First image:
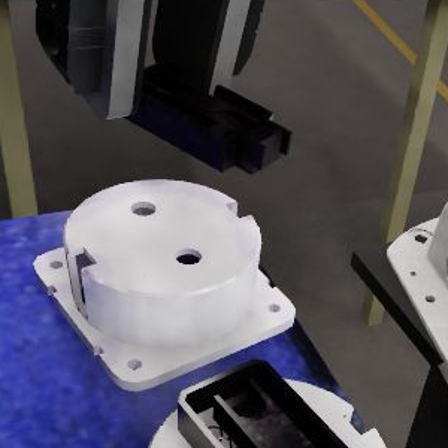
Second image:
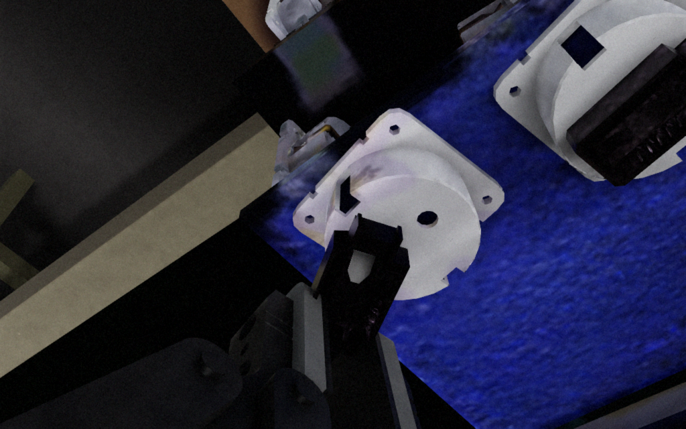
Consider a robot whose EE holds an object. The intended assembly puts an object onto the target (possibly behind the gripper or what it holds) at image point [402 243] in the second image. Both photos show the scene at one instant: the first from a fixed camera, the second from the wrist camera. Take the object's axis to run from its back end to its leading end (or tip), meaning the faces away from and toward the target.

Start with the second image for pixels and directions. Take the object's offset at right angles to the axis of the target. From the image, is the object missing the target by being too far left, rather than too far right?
Yes

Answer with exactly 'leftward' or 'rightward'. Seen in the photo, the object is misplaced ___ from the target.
leftward

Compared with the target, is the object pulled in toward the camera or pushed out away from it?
Pulled in

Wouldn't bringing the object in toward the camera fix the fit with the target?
No

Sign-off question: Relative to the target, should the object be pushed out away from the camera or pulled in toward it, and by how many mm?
Out away from the camera, 4.4 mm

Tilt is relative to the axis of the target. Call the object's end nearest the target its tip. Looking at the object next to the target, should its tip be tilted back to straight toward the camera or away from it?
Its tip should be tilted back toward the camera.
